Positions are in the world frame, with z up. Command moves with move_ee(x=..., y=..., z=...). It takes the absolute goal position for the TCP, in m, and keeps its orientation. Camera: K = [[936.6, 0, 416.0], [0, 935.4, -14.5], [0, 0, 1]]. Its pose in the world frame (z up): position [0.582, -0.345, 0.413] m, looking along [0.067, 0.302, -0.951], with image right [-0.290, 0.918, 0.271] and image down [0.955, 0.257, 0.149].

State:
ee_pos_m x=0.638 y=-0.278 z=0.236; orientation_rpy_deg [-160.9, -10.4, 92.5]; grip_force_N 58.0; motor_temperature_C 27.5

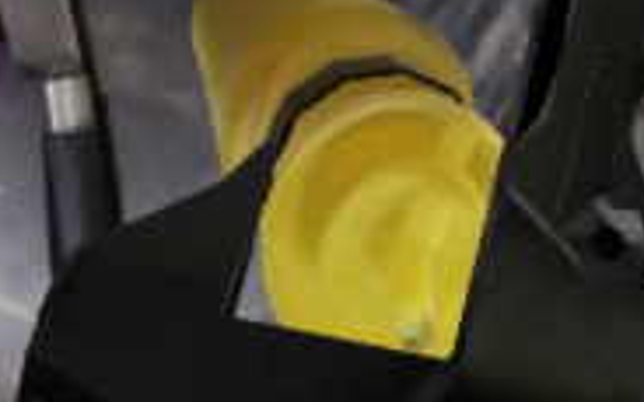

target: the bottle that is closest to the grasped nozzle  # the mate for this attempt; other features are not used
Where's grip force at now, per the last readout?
58.0 N

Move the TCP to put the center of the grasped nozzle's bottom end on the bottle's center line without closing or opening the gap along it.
move_ee(x=0.633, y=-0.280, z=0.236)
